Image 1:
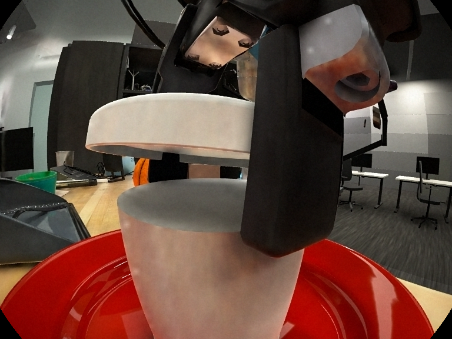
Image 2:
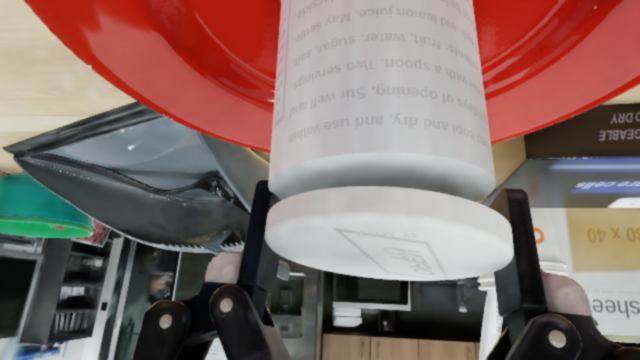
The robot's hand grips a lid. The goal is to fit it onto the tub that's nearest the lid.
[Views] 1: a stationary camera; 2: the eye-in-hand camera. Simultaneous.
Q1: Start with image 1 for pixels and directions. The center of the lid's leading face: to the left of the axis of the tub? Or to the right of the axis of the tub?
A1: Left
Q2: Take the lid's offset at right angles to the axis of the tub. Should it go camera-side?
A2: No.
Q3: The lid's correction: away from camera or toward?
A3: Away from the camera.
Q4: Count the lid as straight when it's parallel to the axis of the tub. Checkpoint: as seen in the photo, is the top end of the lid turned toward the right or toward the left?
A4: right
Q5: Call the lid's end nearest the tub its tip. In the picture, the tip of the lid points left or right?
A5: left
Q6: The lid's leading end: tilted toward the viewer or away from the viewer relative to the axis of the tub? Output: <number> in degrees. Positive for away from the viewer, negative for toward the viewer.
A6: -6
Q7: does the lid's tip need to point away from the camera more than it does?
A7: yes
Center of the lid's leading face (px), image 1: (202,161)
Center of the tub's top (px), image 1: (214,191)
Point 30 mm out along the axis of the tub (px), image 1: (215,114)
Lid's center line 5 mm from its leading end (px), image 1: (203,147)
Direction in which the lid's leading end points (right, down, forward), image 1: [-0.09, 1.00, -0.02]
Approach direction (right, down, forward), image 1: [-0.02, 0.99, 0.10]
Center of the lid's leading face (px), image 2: (382,232)
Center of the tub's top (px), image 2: (376,194)
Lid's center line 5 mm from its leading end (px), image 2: (381,246)
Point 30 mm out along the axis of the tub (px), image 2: (378,285)
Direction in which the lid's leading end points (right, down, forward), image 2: [0.11, -0.90, 0.41]
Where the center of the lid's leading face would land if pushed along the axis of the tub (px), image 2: (381,198)
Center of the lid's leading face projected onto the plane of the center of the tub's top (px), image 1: (202,194)
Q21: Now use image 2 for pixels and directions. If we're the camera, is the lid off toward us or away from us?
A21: away from us
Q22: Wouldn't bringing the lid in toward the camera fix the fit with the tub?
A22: Yes
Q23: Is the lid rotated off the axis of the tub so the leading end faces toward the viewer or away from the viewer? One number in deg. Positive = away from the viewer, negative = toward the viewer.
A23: 7
